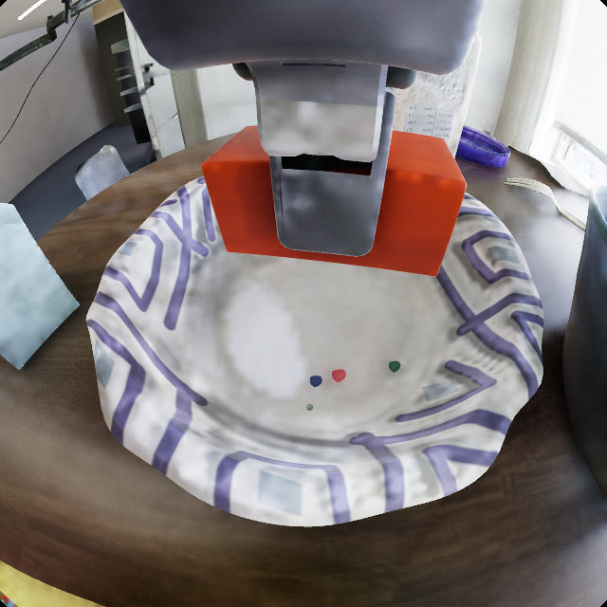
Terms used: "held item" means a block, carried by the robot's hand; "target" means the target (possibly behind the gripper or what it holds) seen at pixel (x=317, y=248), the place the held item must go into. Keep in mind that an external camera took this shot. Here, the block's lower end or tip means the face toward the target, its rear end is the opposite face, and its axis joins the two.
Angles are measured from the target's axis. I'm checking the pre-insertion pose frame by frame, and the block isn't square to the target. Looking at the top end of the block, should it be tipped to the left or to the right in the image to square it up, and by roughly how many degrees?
To the right, about 3°
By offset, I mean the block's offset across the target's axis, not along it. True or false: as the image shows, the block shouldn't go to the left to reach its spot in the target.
False
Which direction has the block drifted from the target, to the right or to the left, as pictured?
It has drifted to the right.
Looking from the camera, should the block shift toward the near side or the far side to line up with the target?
Near side
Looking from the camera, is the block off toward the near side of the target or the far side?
Far side
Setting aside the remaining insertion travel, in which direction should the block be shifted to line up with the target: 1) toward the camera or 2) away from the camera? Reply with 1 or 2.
1
